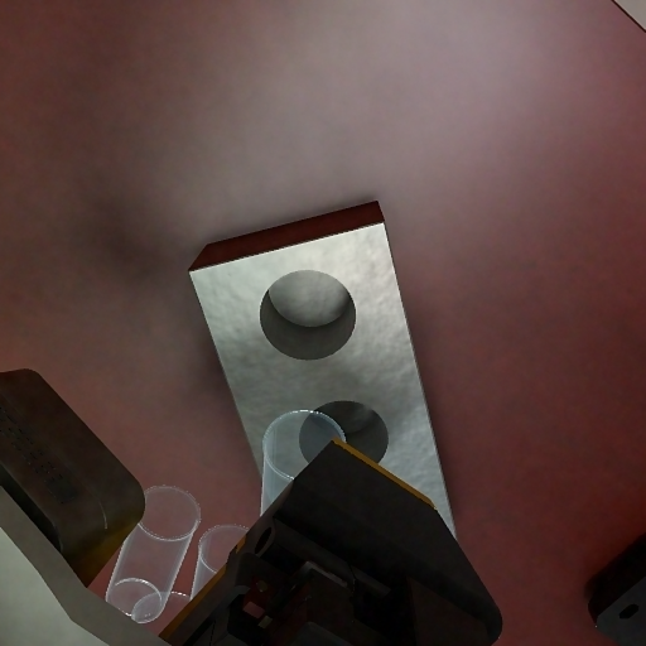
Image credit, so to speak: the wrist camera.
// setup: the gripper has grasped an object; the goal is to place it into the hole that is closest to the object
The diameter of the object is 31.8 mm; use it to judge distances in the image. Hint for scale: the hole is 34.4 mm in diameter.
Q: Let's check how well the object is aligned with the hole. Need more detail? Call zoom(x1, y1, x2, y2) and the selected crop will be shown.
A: zoom(150, 310, 400, 560)
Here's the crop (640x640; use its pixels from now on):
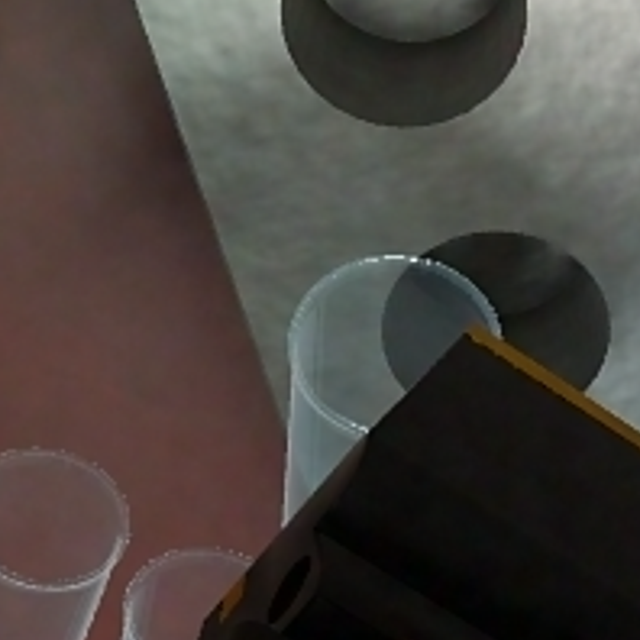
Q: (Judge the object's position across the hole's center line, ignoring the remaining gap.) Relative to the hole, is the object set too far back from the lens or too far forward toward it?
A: Too far back from the lens, 1.0 mm.
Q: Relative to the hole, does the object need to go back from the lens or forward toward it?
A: Forward toward the lens, 1.0 mm.
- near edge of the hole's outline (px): (499, 231)
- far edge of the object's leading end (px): (394, 436)
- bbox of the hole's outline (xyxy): [381, 231, 610, 428]
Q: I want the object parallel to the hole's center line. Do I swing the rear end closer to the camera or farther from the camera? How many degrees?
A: 0 deg
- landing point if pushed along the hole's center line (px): (396, 336)
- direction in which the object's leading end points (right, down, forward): [0.01, -0.37, 0.93]
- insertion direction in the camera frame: [0.01, -0.37, 0.93]
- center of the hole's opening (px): (495, 332)
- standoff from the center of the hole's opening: 0.29 cm
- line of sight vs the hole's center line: 32 deg
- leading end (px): (395, 346)
